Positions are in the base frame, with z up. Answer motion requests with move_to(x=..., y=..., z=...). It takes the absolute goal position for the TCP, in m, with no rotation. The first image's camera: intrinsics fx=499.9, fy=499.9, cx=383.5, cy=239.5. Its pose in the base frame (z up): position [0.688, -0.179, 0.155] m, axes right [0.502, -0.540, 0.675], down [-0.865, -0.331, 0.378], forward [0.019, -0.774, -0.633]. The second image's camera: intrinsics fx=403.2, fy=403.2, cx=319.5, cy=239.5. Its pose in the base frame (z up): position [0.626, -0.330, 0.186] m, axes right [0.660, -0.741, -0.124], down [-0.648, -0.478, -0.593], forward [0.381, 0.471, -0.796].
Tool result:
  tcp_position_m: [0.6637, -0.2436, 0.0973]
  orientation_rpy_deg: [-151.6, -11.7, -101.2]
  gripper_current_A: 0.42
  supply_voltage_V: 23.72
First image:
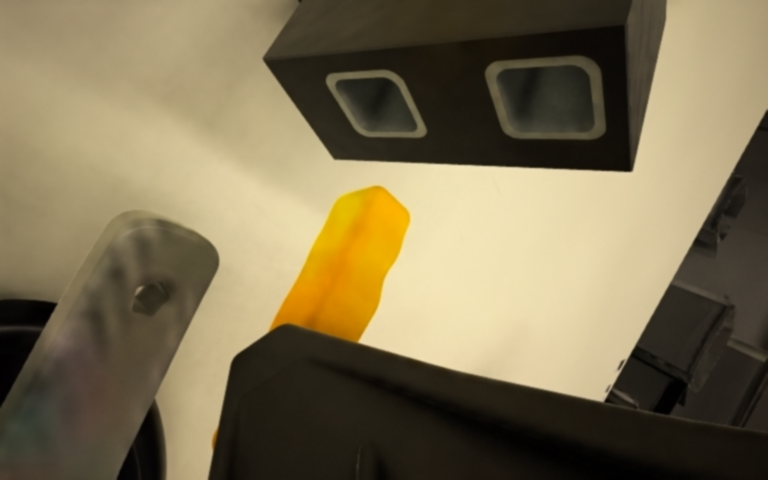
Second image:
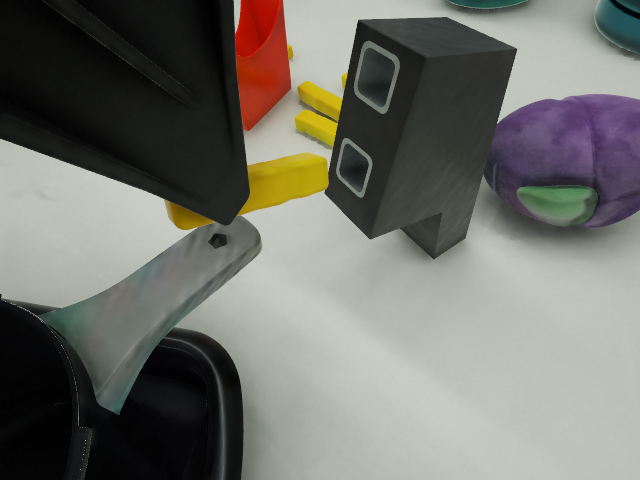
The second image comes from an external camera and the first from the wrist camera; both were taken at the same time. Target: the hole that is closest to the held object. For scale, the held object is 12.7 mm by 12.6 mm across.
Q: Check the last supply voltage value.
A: 23.72 V
